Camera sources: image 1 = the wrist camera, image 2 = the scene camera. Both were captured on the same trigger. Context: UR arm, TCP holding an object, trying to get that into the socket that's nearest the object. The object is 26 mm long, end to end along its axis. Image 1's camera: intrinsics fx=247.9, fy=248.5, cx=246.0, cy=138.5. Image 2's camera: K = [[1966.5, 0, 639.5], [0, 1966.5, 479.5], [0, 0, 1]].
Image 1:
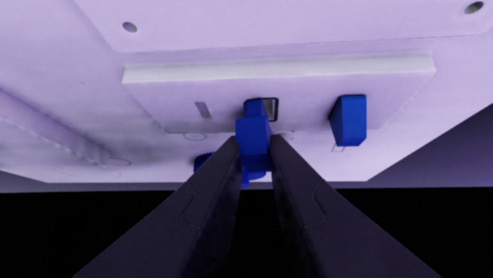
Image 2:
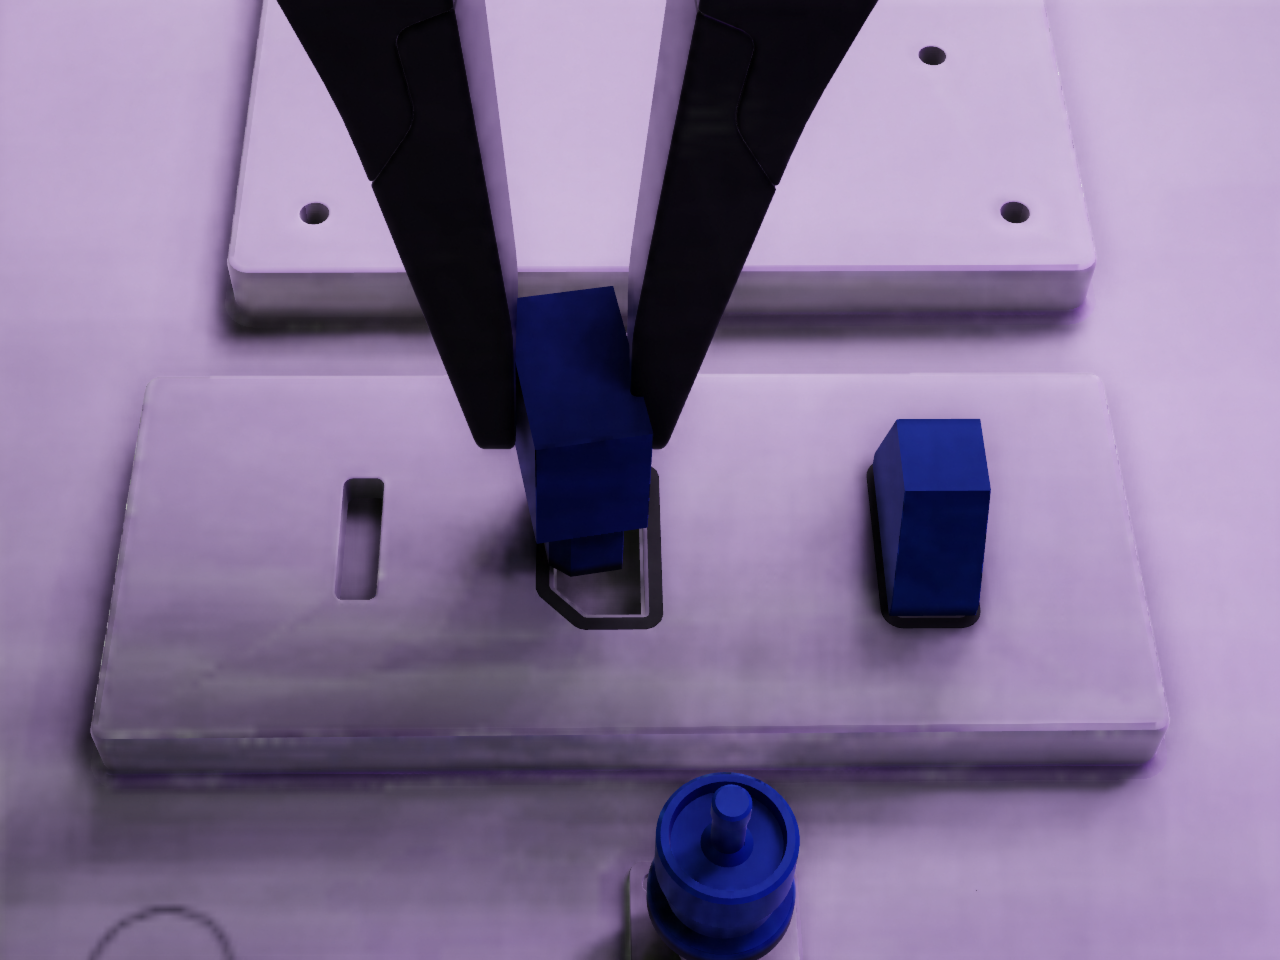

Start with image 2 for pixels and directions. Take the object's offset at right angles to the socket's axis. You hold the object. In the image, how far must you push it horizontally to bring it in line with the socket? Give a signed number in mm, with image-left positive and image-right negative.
-2.8 mm

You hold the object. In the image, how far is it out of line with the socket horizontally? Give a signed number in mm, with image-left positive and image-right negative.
+2.8 mm

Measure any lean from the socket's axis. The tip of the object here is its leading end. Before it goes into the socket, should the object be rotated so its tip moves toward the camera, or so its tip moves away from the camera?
It should be rotated so its tip moves away from the camera.

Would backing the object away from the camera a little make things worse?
Yes

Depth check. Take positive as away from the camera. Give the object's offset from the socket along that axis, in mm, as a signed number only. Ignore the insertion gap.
+3.2

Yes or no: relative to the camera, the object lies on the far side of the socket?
Yes
